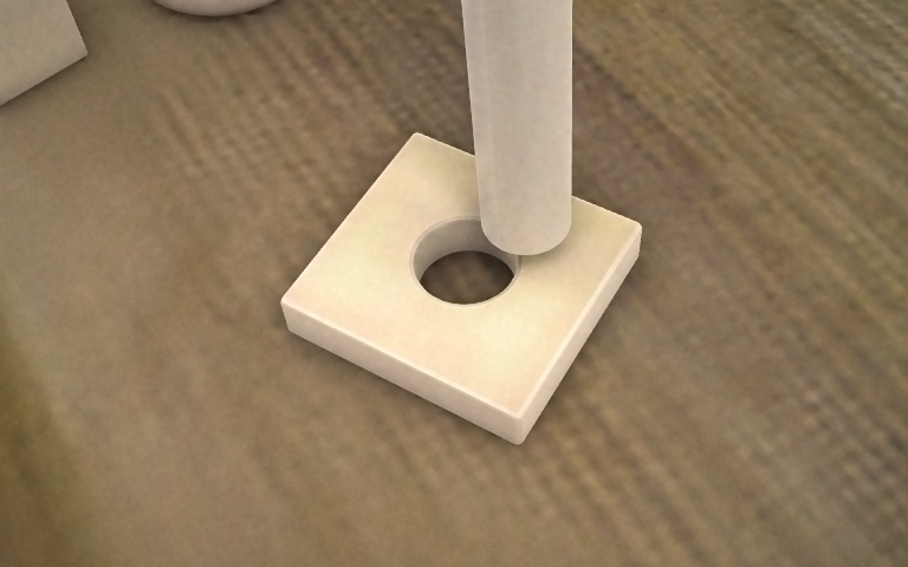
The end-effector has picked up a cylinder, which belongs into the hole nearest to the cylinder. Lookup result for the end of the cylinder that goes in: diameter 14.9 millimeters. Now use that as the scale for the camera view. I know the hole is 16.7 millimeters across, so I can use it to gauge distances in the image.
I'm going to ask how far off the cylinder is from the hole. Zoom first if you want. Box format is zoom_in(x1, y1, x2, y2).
zoom_in(240, 0, 660, 420)
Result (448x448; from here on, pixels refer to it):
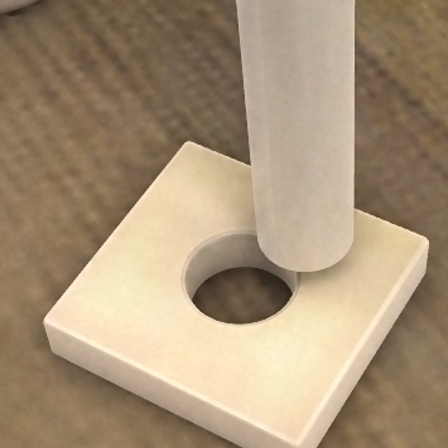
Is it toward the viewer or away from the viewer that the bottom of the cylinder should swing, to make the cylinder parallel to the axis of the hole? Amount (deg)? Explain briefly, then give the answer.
Bottom at x=305, y=235
30 mm back along its center line: x=302, y=94
If it were straight, that would be at x=304, y=98
The difference has a component of 3.8 px away from the viewer
At about 5.35 px/mm, that's 3.8 / 5.35 = 0.7 mm
Its upper end leans asin(0.7 / 30) = 1° that way, so its bottom points toward the viewer
Answer: Away, 1°
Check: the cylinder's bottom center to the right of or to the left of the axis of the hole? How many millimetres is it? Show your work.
Bottom at x=305, y=235, hole at x=240, y=276
Gap along the axis ≈ 4.4 mm
Pushed straight in, it lands at x=305, y=252
Its miss has a component of 65.6 px to the right
Scale that way ≈ 6.4 px/mm
Offset = 65.6 / 6.4 = 10.2 mm
Answer: Right, 10.2 mm
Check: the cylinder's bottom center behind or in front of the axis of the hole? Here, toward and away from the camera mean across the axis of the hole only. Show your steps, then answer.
Bottom at x=305, y=235, hole at x=240, y=276
Gap along the axis ≈ 4.4 mm
Pushed straight in, it lands at x=305, y=252
Its miss has a component of 21.8 px away from the viewer
Scale that way ≈ 5.11 px/mm
Offset = 21.8 / 5.11 = 4.3 mm
Answer: Behind
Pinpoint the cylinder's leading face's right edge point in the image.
x=353, y=233
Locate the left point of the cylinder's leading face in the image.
x=257, y=237
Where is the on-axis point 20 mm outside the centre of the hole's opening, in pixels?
x=234, y=194
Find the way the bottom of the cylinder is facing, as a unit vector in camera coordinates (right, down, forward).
[0.06, 0.59, 0.80]
